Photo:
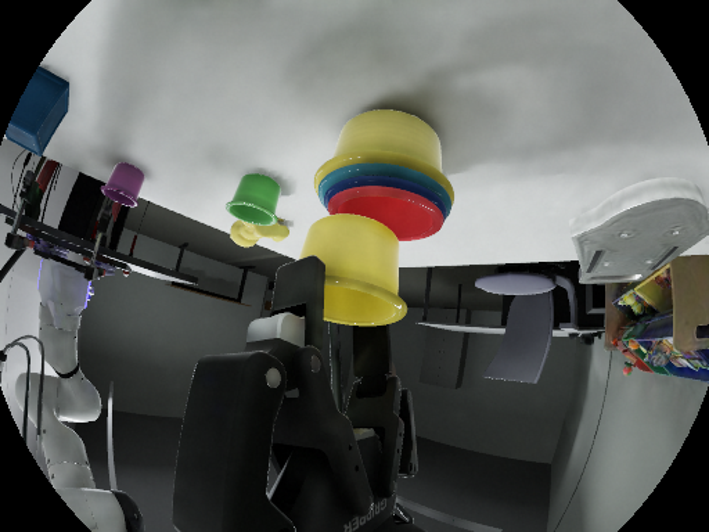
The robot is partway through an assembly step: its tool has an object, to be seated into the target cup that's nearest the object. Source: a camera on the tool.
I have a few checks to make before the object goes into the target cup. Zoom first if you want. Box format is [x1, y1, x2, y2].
[240, 120, 470, 350]
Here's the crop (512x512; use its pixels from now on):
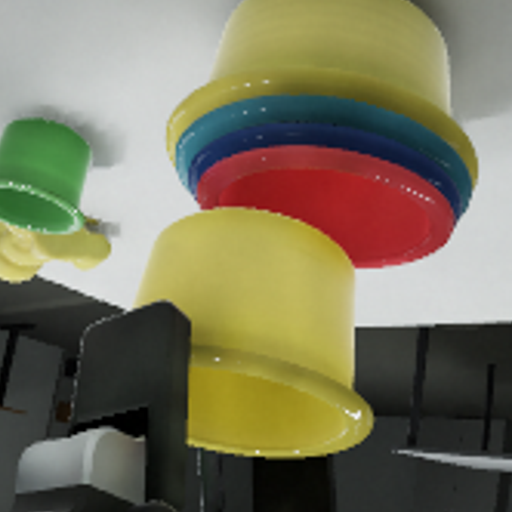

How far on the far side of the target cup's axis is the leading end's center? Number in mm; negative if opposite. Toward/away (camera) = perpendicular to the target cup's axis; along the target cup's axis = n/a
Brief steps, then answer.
Leading end at (253, 267), target cup at (323, 224)
Gap along the axis ≈ 15.2 mm
Pushed straight in, it lands at (263, 214)
Its miss has a component of 1.4 px toward the camera
Scale that way ≈ 1.55 px/mm
Offset = 1.4 / 1.55 = 0.9 mm
So: -0.9

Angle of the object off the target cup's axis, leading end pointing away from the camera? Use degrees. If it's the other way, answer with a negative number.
14

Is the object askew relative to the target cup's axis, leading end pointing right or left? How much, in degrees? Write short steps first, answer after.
Leading end at (253, 267)
30 mm back along its center line: (234, 374)
If it were straight, that would be at (234, 382)
The difference has a component of 0.7 px right
At about 4.19 px/mm, that's 0.7 / 4.19 = 0.2 mm
Its rear end leans asin(0.2 / 30) = 0° that way
So: 0 degrees

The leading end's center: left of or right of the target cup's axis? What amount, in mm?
16.2 mm left

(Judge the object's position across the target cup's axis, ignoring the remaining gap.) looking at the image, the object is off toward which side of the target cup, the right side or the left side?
the left side

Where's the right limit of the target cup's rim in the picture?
(428, 243)

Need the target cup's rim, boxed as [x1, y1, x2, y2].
[216, 170, 431, 264]

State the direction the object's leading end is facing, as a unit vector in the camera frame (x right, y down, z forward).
[0.15, -0.87, 0.46]
